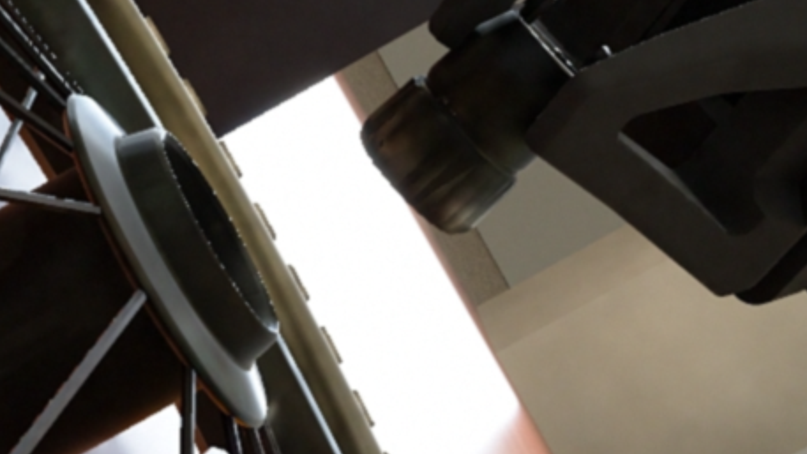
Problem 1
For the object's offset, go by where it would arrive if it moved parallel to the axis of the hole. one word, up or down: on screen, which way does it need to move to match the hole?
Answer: up
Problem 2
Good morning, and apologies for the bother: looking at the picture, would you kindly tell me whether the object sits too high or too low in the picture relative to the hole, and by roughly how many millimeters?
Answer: Too low, by 7.8 mm
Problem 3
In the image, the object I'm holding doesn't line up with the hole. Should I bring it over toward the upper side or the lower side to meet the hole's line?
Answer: upper
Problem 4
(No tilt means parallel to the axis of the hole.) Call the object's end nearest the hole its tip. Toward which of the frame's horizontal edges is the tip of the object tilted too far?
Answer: Toward the bottom edge
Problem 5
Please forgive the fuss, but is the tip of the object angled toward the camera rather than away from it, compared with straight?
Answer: No
